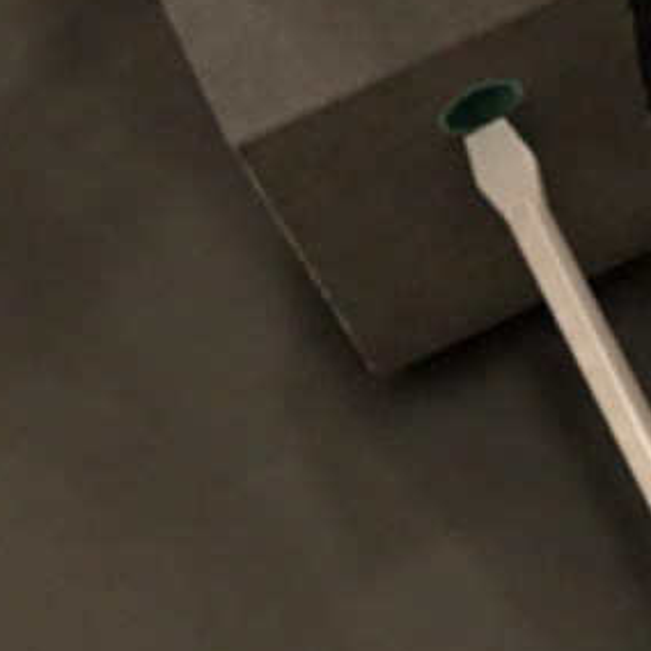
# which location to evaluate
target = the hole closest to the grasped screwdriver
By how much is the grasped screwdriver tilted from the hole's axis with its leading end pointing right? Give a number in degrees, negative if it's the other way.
0.8

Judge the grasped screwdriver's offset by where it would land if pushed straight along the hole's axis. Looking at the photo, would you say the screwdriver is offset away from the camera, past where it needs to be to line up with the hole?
Yes

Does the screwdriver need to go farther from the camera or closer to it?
Closer to the camera, by 1.6 mm.

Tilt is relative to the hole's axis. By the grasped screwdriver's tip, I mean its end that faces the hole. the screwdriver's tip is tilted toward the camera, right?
no

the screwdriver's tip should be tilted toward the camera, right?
yes

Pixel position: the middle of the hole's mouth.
(481, 106)

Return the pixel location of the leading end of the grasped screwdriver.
(485, 129)

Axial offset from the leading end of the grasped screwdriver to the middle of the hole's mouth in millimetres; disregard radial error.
2.0 mm

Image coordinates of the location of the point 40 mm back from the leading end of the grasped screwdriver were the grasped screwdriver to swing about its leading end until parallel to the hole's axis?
(627, 400)

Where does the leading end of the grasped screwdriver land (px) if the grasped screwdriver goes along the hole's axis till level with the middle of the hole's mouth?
(478, 117)
